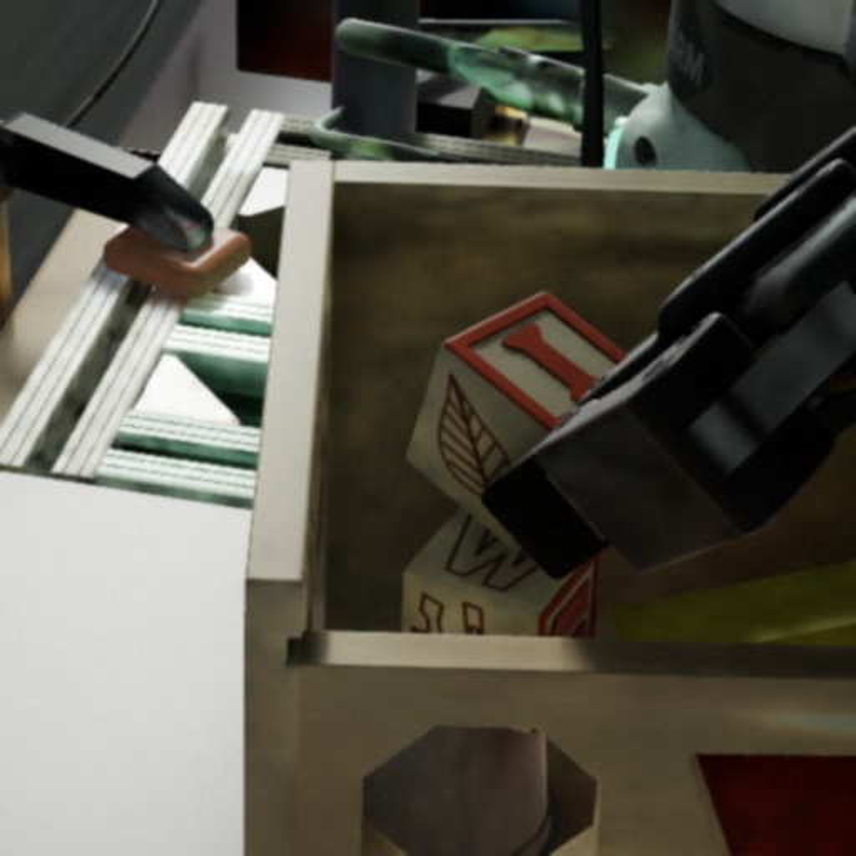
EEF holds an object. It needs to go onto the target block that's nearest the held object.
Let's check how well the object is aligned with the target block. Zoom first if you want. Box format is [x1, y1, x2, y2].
[250, 230, 700, 680]
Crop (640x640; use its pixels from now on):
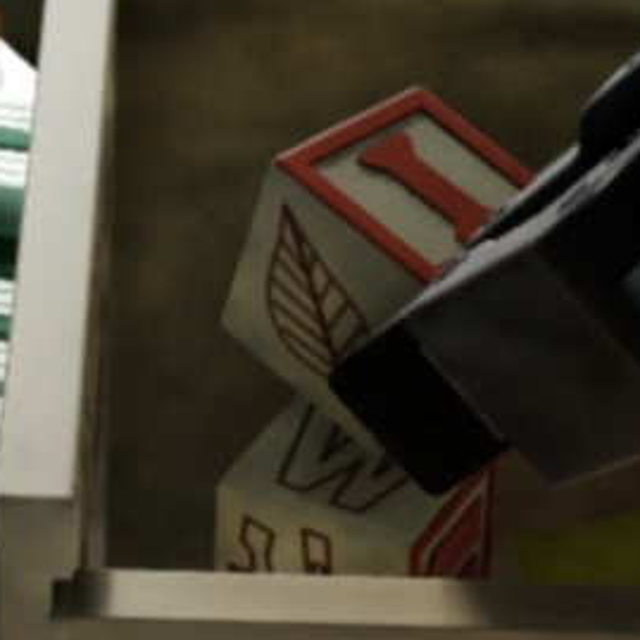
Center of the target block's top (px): (361, 456)
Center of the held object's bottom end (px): (369, 350)
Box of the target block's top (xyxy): [212, 370, 506, 548]
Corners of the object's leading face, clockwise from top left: (216, 325), (363, 246), (520, 375), (376, 461)
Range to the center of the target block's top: 54.8 cm
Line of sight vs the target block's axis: 54°
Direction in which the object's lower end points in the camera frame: [-0.23, 0.73, 0.65]

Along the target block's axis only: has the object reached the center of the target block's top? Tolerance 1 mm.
No
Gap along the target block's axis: 18 mm
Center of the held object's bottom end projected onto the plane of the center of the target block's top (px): (362, 458)
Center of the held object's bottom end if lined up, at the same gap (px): (367, 349)

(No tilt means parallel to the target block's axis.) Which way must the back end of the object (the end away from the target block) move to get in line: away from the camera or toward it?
Away from the camera

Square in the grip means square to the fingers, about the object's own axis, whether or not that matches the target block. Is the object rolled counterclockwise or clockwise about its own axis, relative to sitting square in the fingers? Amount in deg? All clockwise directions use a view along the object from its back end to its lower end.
12° clockwise

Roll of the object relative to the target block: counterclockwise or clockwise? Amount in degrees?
16° clockwise

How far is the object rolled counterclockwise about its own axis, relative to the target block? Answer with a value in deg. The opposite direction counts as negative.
-16

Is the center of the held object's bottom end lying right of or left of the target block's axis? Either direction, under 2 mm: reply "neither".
neither

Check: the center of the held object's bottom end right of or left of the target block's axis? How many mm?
0 mm

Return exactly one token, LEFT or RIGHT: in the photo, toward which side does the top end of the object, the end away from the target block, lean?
RIGHT

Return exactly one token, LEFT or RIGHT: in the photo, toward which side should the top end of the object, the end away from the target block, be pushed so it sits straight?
LEFT

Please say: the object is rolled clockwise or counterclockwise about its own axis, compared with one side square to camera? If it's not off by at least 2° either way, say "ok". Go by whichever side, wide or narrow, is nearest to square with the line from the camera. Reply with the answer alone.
Clockwise
